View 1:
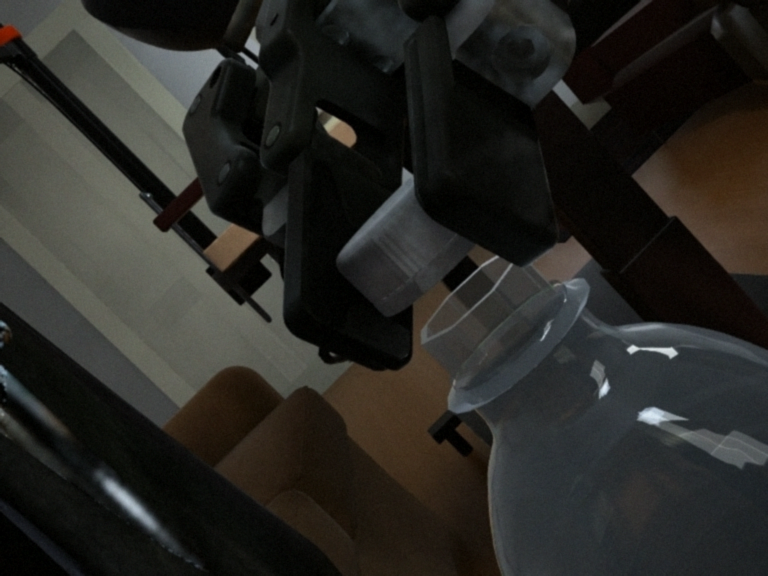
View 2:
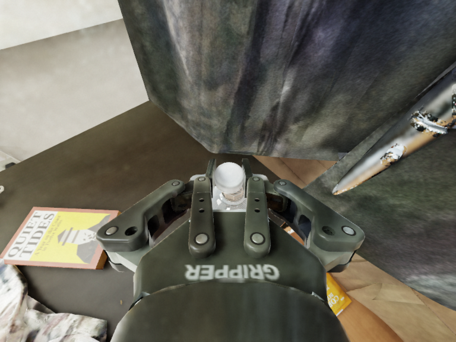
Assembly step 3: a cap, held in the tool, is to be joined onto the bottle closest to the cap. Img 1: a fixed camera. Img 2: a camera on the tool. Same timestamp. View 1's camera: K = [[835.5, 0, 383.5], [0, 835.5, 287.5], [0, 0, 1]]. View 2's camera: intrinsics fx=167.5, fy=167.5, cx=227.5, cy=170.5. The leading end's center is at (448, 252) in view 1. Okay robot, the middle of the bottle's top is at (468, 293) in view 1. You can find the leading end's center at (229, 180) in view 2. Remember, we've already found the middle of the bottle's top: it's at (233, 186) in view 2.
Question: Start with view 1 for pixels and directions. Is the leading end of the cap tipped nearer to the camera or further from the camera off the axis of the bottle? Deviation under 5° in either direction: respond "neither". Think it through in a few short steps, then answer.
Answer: If it were straight, the cap would be seen about 81° from end-on
It's seen about 81° from end-on
Its top leans 81 - 81 = 0°
Final answer: neither
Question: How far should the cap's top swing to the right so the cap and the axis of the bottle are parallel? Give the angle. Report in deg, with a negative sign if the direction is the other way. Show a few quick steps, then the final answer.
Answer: Leading end at (448, 252)
10 mm back along its center line: (404, 208)
If it were straight, that would be at (405, 207)
The difference has a component of 1.3 px to the left
At about 6.36 px/mm, that's 1.3 / 6.36 = 0.2 mm
Its top leans asin(0.2 / 10) = 1° that way, so its leading end points to the right
Final answer: 1
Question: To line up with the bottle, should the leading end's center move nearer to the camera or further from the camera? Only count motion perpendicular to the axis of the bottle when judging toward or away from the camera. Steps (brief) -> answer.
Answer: View 1: leading end at (448, 252), bottle at (468, 293)
View 2: leading end at (229, 180), bottle at (233, 186)
Let g be the gap along the axis, d the offset away from view 1's camera, and s the offset to the right in view 1
s ≈ 2.2 mm
In view 1 it looks 6.9 mm out along the axis: 0.98 g + 0.2 d = 6.9
In view 2 it looks 5.4 mm out along the axis: 0.44 g - 0.74 d - 0.51 s = 5.4
Solving: g = 7.9 mm, d = -4.1 mm
Final answer: Further
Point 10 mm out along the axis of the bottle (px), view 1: (427, 250)
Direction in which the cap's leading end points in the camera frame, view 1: [0.71, 0.69, 0.12]
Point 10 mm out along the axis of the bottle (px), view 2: (233, 181)
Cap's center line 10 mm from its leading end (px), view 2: (229, 175)
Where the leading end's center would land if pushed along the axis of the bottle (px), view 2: (229, 184)
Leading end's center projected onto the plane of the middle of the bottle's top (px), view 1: (482, 288)
